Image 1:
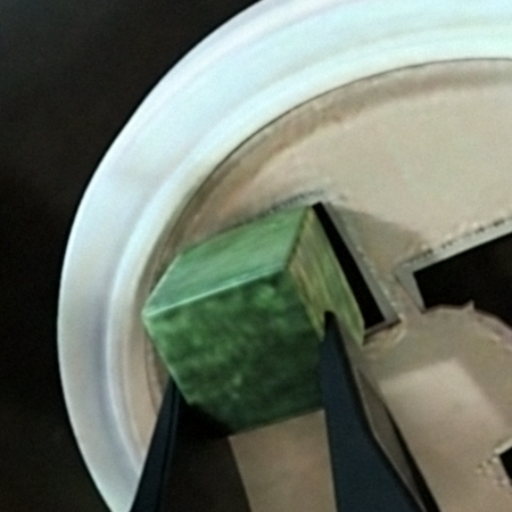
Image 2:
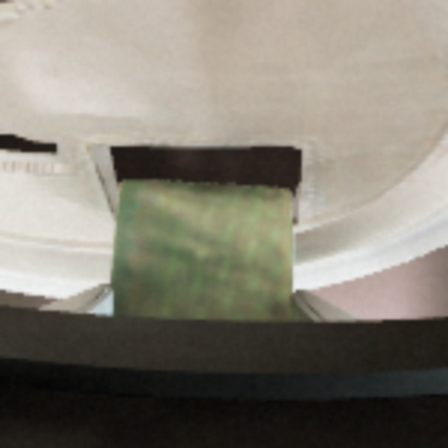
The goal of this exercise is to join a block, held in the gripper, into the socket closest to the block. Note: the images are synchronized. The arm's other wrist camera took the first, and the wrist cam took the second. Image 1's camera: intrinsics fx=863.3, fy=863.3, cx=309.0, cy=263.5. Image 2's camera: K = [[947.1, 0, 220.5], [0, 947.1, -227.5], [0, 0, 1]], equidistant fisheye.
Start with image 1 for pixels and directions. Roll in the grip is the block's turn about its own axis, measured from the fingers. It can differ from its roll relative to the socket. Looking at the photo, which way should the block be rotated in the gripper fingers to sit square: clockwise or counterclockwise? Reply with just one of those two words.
counterclockwise

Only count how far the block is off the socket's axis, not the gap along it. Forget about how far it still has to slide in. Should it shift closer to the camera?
No

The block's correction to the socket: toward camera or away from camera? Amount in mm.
Away from camera, 2 mm.

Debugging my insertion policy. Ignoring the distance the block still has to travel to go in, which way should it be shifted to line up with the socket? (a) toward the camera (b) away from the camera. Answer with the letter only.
b

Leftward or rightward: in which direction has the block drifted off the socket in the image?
Leftward

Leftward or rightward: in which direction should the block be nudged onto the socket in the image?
Rightward

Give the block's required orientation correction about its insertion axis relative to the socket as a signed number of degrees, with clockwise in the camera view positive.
-7°

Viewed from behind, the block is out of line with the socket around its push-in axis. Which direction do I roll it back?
Counterclockwise

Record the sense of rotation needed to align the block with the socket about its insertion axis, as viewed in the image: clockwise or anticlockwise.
anticlockwise
